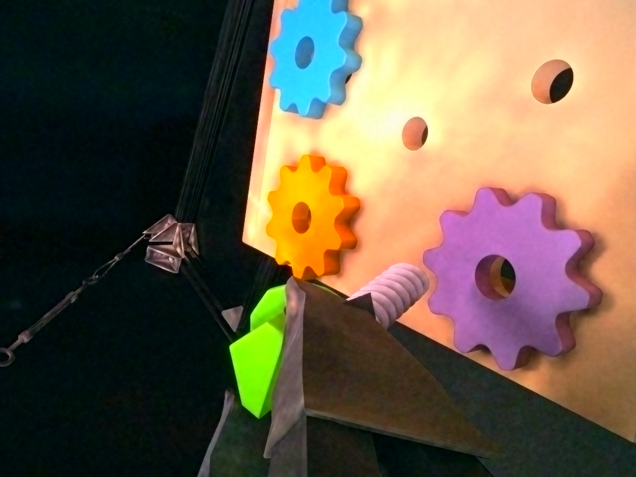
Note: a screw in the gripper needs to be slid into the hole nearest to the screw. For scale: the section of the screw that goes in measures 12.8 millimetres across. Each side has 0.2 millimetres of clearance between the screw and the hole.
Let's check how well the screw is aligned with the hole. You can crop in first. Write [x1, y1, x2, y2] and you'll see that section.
[310, 160, 590, 440]
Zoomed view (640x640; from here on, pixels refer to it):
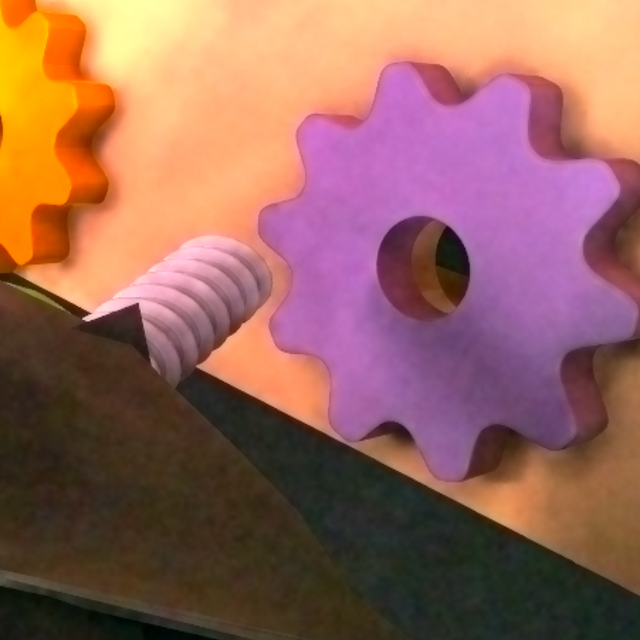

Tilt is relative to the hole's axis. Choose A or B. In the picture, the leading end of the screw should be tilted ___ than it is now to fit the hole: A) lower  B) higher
A

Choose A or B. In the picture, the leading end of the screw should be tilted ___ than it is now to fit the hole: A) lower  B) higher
A

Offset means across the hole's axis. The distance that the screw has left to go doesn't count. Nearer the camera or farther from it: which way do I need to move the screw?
Nearer the camera.

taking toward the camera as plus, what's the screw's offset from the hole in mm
-11 mm

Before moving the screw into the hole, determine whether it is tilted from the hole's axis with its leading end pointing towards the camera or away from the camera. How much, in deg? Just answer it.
11 degrees away
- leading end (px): (232, 271)
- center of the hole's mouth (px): (421, 268)
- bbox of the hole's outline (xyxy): [376, 216, 468, 319]
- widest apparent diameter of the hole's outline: 105 px
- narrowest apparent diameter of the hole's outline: 91 px
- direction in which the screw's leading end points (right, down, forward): [0.56, -0.30, 0.77]
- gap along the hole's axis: 24 mm
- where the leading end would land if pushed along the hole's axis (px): (348, 260)
